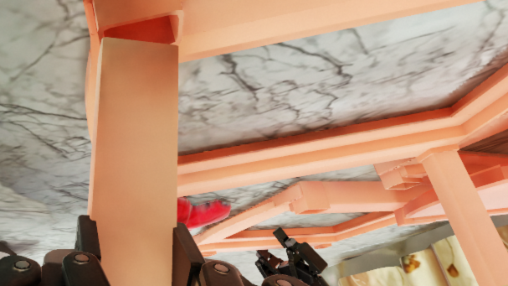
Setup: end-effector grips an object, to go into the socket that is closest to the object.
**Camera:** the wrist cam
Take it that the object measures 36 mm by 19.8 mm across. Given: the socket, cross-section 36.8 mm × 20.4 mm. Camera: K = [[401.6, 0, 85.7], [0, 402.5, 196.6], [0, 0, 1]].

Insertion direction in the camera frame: [-0.13, -0.93, 0.35]
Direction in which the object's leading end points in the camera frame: [0.07, -0.96, 0.25]
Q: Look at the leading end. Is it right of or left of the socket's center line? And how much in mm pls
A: 4 mm left
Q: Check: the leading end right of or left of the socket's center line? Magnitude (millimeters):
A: 4 mm left
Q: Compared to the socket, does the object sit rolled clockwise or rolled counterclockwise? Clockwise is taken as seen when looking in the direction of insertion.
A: Clockwise
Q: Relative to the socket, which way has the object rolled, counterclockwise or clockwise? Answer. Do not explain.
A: Clockwise
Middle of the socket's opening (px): (140, 36)
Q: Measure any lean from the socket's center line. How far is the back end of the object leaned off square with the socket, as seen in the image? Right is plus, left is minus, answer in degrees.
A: -12°
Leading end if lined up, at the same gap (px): (144, 52)
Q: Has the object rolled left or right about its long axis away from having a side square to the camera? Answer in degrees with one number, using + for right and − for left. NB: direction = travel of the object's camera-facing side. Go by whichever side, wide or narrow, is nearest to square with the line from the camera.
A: +10
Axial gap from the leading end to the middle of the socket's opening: 10 mm
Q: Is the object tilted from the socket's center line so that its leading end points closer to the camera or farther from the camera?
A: Closer
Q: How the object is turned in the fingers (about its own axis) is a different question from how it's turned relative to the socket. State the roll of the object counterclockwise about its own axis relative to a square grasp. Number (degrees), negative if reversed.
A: 0
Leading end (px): (136, 53)
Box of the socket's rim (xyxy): [101, 12, 180, 57]
